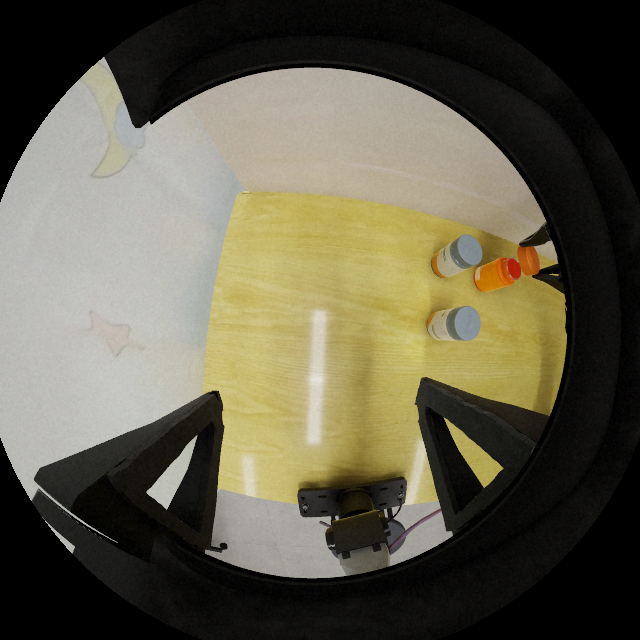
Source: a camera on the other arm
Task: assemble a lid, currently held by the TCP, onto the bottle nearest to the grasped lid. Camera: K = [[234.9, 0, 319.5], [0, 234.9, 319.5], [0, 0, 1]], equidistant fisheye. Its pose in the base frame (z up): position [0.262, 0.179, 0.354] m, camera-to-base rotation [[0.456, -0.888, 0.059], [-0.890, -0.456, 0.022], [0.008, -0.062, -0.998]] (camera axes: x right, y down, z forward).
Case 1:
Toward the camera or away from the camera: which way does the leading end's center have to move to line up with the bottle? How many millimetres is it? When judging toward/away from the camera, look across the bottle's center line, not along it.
Unclear from this view: probably between 0 mm and 13 mm away. A closer look or another angle would help.

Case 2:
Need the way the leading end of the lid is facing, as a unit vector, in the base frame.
[-0.08, 0.20, -0.98]

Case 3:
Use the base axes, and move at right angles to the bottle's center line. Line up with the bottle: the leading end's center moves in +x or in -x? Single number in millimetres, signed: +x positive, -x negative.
-2

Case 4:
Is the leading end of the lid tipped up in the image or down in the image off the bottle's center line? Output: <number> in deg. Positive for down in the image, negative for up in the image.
-5

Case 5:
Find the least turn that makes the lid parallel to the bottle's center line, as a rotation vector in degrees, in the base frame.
[-12, -4, 0]

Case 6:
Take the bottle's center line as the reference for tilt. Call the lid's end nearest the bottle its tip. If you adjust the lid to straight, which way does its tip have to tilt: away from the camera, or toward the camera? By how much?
Away from the camera, 11 degrees

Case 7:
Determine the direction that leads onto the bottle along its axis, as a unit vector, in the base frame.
[0.00, 0.00, -1.00]

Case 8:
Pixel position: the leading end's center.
x=524, y=260

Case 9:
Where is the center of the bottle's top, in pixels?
x=514, y=268

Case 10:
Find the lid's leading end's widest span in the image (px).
32 px

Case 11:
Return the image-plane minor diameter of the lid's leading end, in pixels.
12 px

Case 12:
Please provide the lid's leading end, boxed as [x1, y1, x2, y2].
[517, 245, 531, 276]

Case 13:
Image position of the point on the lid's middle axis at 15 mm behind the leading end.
x=531, y=258

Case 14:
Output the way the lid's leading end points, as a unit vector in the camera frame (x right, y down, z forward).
[-0.22, 0.04, 0.97]

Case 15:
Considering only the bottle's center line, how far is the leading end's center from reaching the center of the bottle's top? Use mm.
32 mm

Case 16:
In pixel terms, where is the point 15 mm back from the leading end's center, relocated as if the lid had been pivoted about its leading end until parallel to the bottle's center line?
x=530, y=258

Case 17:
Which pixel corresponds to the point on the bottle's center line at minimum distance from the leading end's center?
x=526, y=263
